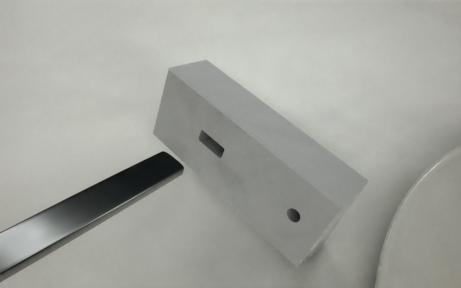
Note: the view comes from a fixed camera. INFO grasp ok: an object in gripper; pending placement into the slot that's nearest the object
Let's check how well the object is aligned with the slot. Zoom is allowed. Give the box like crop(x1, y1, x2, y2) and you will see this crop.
crop(90, 50, 280, 240)
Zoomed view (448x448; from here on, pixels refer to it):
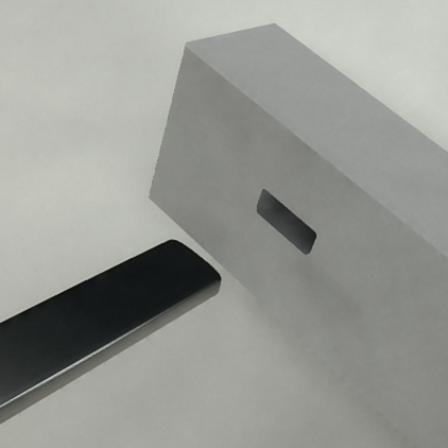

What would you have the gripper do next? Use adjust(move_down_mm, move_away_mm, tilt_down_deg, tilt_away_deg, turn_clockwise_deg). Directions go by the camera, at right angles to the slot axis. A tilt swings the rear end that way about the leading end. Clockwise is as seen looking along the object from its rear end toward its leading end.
adjust(-0.2, 2.6, -4, -1, 3)

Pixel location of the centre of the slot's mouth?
(285, 222)

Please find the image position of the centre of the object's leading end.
(198, 263)

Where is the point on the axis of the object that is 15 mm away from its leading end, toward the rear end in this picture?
(119, 307)

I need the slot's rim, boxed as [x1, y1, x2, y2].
[255, 187, 317, 257]

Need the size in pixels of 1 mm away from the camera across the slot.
4.0

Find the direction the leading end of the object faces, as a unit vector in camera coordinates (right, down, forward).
[0.61, -0.37, 0.70]

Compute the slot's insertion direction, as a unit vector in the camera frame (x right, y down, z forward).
[0.63, -0.31, 0.71]

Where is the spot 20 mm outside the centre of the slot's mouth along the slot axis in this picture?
(197, 262)

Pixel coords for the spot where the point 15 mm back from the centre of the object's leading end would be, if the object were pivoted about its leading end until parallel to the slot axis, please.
(117, 301)

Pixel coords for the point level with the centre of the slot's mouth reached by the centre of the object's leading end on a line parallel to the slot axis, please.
(295, 218)
